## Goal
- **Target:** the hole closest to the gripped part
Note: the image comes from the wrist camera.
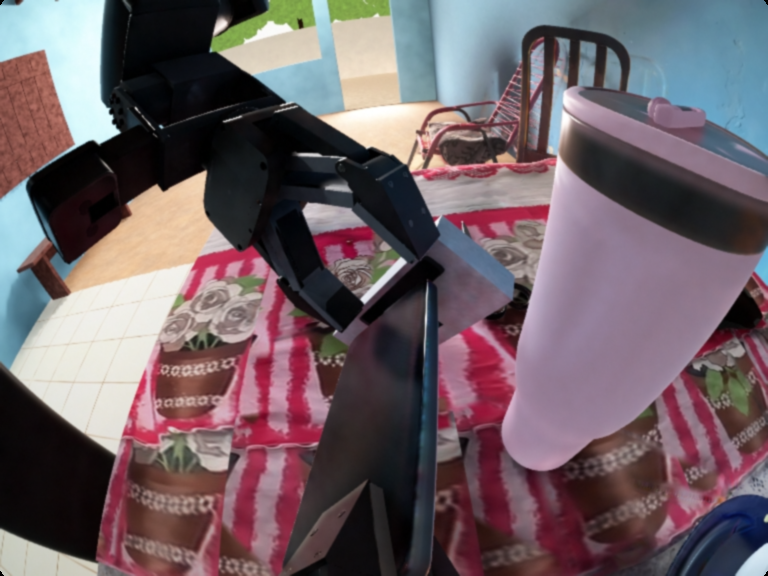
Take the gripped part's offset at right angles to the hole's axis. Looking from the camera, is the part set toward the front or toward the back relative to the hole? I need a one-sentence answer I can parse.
It is set toward the back.

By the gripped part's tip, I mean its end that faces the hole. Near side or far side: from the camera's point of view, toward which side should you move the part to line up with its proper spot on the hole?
Near side

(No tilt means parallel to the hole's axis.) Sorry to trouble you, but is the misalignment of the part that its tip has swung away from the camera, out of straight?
Yes

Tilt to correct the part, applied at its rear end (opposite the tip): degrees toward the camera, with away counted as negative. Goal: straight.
-17°

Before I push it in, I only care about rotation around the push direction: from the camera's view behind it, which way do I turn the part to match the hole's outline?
Counterclockwise

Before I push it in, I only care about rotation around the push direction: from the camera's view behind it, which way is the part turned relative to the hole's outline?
Clockwise

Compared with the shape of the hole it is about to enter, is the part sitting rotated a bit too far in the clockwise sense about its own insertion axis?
Yes

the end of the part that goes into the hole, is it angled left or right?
left

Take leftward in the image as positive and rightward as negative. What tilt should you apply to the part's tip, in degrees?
-8°
